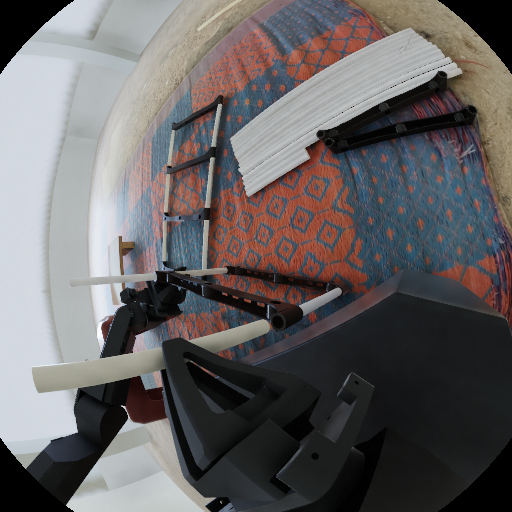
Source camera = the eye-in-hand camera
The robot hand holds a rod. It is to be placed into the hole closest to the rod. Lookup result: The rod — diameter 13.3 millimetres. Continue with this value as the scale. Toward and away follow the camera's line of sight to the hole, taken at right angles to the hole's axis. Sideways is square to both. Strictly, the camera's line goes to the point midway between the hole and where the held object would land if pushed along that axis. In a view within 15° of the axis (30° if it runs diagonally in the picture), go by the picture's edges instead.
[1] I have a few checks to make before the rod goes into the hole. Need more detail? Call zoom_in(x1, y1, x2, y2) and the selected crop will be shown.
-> zoom_in(190, 280, 290, 380)
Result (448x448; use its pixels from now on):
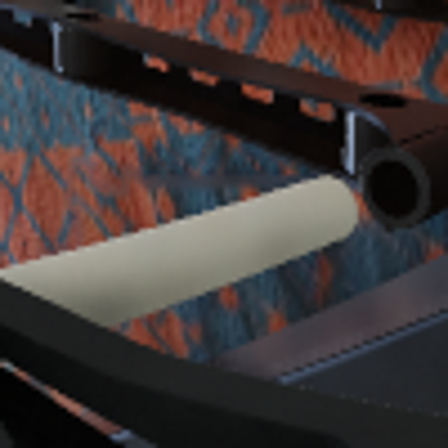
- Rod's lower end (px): [330, 208]
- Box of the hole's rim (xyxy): [368, 158, 418, 217]
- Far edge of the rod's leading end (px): [307, 217]
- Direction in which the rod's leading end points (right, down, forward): [0.63, 0.03, 0.78]
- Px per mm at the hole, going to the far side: 3.6
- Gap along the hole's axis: 22.0 mm
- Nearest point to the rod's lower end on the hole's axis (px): [330, 216]
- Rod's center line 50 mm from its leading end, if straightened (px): [141, 283]
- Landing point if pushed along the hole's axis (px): [393, 180]
